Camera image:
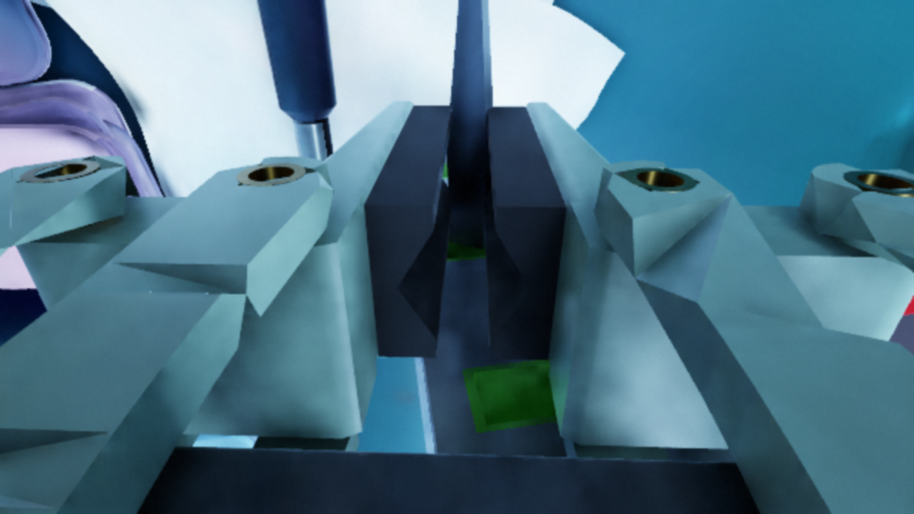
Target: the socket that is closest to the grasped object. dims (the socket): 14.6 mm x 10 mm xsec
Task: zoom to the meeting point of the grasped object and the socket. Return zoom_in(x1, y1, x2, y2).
zoom_in(380, 90, 590, 300)
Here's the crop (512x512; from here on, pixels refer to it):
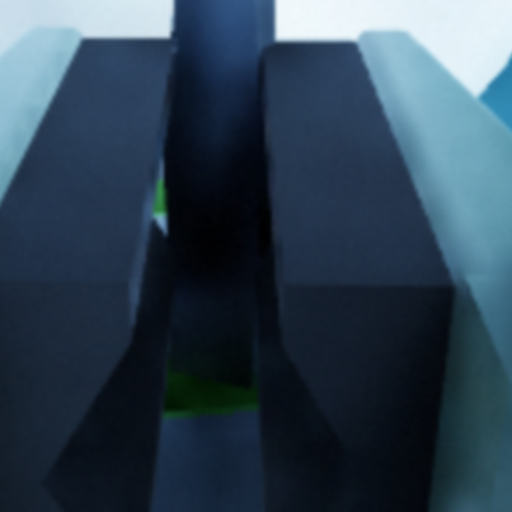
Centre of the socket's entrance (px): (226, 377)
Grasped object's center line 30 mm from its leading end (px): (225, 31)
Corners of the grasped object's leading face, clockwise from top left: (171, 371), (190, 355), (270, 373), (252, 390)
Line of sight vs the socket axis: 59°
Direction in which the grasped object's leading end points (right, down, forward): [0.00, 0.89, 0.46]

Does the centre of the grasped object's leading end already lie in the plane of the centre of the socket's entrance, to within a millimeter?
Yes
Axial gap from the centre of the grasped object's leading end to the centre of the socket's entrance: 0.7 mm
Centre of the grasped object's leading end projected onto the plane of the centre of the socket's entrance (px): (220, 379)

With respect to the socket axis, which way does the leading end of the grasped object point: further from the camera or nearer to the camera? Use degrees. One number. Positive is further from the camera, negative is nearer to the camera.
-5

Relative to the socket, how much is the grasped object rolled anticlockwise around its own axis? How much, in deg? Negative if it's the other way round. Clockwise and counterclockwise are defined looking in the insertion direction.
-37

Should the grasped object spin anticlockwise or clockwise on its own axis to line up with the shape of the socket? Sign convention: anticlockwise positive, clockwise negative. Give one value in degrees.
37

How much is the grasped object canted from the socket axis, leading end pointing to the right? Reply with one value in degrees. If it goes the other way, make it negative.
0

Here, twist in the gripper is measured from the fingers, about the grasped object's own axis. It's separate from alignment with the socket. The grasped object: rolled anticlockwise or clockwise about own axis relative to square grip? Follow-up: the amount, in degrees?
Clockwise, 26°

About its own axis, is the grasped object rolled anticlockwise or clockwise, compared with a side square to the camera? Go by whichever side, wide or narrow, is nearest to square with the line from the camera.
Clockwise
